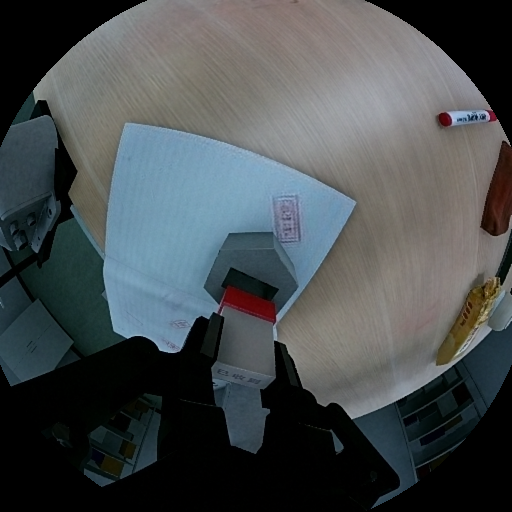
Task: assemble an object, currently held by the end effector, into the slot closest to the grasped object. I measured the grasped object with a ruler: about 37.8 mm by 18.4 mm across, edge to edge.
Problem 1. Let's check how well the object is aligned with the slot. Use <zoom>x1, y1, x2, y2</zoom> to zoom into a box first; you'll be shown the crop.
<zoom>180, 240, 380, 440</zoom>
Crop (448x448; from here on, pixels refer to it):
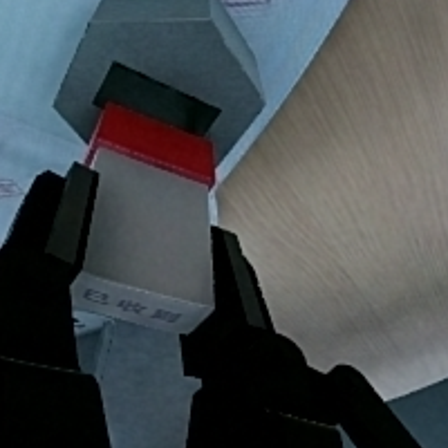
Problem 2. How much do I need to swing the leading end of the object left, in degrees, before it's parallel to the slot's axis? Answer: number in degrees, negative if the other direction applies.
-1
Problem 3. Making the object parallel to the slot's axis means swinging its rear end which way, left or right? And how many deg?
Left, 1 degree
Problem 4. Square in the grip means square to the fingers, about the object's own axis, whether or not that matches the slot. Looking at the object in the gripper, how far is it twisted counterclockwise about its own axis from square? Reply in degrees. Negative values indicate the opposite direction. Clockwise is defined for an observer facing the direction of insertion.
7
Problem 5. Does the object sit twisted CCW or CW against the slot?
It sits twisted 3° CCW.
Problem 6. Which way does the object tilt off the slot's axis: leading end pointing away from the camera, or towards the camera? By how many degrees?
Away, 5 degrees
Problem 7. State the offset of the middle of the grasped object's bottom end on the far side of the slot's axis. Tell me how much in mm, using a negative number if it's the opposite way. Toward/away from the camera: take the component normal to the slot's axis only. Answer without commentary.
12.3
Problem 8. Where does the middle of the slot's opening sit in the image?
[156, 107]
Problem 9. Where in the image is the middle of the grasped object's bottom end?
[151, 142]
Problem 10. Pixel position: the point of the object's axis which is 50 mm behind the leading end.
[137, 258]
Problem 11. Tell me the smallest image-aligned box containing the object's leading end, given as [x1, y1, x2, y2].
[89, 100, 213, 179]
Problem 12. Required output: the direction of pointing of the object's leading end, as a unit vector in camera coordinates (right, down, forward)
[0.03, -0.36, 0.93]
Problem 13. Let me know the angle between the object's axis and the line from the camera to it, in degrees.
36 degrees
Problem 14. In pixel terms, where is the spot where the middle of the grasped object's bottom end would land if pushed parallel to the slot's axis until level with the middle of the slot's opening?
[151, 136]
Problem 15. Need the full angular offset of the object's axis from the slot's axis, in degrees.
5 degrees
